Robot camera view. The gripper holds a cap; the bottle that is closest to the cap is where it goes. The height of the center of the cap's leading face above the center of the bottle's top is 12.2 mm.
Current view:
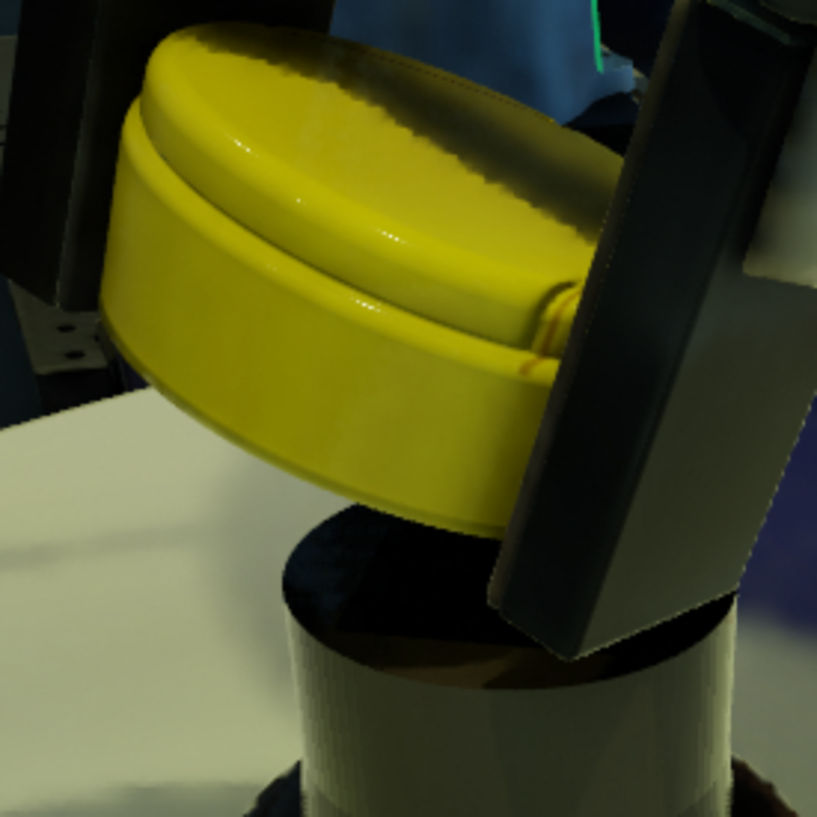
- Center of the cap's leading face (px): [397, 385]
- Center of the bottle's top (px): [512, 570]
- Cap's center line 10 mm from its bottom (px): [439, 245]
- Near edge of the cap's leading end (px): [397, 516]
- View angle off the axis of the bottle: 63.1°
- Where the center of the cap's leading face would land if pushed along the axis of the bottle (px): [410, 548]
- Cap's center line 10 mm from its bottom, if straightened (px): [384, 236]

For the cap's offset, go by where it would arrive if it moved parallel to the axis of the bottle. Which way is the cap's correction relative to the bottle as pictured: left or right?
Right

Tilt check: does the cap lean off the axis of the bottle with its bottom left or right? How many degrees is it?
20.5° left

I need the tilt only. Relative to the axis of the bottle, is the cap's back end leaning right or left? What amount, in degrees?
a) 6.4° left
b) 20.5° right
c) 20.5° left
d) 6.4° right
b

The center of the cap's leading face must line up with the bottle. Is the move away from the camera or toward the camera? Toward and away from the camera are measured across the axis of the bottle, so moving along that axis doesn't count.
Toward

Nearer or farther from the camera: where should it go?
nearer
